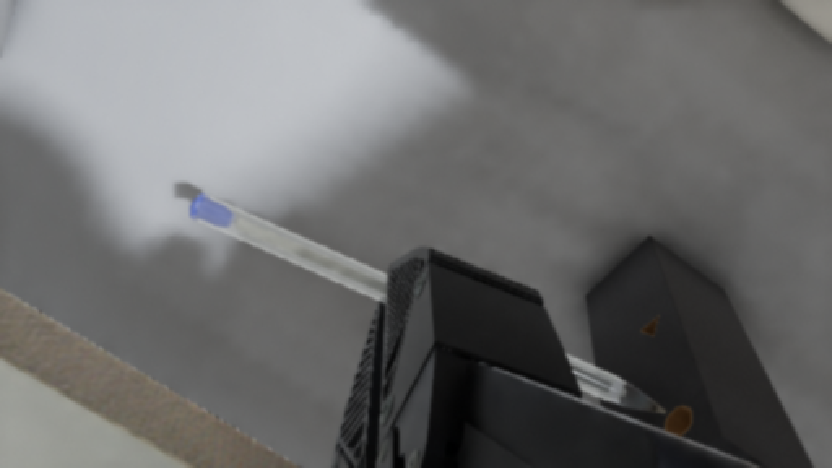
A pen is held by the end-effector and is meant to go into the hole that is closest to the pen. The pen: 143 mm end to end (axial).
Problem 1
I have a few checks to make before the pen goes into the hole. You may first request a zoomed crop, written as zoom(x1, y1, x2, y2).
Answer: zoom(580, 260, 760, 440)
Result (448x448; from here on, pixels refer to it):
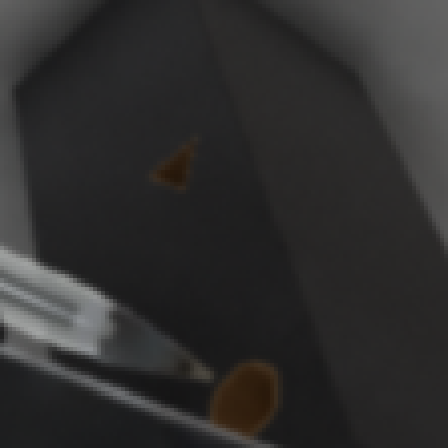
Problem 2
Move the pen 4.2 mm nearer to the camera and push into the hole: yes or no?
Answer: No. Tilt the pen's rear end 10° toward the top of the picture and 7° nearer to the camera, pivoting on its leading end. Then make that move, and push it straight in.
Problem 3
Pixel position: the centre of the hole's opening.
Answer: (244, 402)
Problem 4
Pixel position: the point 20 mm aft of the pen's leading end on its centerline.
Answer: (51, 307)
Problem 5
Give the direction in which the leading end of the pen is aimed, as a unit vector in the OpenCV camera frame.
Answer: [0.91, 0.41, 0.03]
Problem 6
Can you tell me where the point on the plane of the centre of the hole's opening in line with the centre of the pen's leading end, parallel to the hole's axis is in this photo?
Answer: (224, 387)
